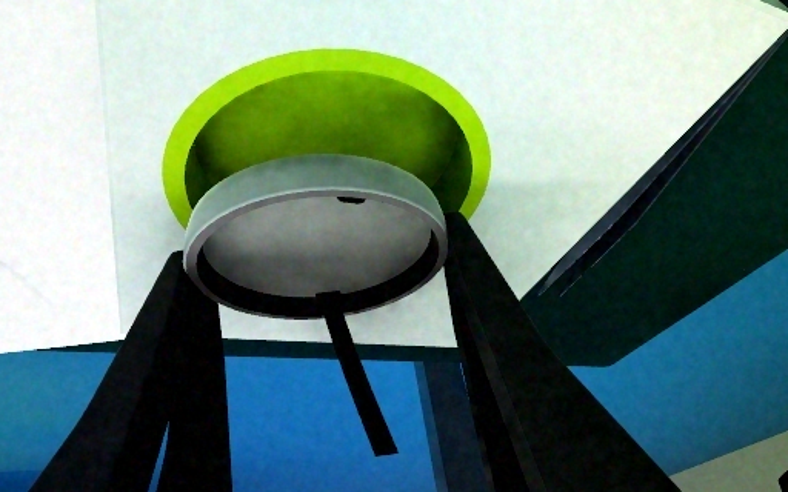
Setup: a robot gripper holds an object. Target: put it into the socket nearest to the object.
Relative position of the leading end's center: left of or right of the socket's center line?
left
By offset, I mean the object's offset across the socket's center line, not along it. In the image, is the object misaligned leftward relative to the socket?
Yes
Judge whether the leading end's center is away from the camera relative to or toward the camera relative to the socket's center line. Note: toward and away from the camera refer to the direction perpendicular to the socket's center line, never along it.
away
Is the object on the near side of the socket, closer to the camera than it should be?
No
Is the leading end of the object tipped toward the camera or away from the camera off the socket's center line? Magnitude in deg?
toward, 7°
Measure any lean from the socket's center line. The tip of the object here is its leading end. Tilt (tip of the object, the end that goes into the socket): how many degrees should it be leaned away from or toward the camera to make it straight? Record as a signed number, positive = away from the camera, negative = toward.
7°
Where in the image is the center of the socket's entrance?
(334, 194)
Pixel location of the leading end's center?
(319, 227)
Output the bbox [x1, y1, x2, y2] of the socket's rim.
[185, 70, 472, 274]
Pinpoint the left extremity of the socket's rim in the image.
(189, 204)
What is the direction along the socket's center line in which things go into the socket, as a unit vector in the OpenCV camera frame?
[-0.14, -0.79, 0.60]
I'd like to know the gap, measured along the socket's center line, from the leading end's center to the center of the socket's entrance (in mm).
4.2 mm
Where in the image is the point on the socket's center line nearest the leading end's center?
(336, 210)
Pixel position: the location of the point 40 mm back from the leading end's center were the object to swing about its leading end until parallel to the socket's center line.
(334, 435)
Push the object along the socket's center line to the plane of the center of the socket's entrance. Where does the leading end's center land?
(318, 211)
